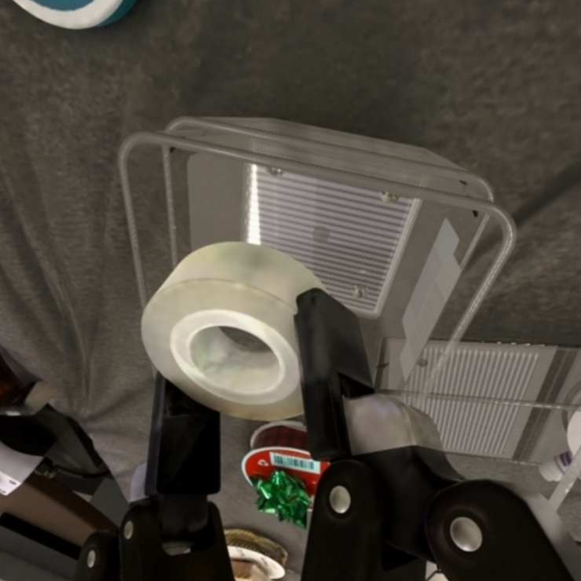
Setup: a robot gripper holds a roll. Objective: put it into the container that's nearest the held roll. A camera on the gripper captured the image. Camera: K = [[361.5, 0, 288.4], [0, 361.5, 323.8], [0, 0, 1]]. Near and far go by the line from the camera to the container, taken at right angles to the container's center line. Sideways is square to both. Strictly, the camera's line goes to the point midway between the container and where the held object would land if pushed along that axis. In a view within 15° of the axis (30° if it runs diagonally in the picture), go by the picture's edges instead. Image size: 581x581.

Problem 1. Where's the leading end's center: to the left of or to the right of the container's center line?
left

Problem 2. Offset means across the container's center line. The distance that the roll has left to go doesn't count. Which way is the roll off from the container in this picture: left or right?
left

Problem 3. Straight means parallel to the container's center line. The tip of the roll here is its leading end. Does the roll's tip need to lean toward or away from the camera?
It needs to lean away from the camera.

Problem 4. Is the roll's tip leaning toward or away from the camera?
It's leaning toward the camera.

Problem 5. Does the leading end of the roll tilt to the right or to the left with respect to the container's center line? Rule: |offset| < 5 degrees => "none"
none

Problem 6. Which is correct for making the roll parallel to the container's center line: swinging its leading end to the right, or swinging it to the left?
right

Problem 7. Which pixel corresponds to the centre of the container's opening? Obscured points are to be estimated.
[284, 329]

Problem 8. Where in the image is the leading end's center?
[252, 319]

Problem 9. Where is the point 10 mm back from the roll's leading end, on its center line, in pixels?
[242, 340]

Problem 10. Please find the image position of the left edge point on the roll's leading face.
[169, 285]

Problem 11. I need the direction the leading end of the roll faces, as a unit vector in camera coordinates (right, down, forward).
[0.20, -0.64, 0.74]

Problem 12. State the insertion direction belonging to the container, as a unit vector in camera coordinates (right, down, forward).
[0.23, -0.60, 0.76]

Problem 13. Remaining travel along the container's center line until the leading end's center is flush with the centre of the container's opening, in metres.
0.0021 m

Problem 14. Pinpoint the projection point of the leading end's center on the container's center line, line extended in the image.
[282, 333]

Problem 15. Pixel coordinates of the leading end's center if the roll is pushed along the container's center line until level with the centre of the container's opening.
[254, 315]
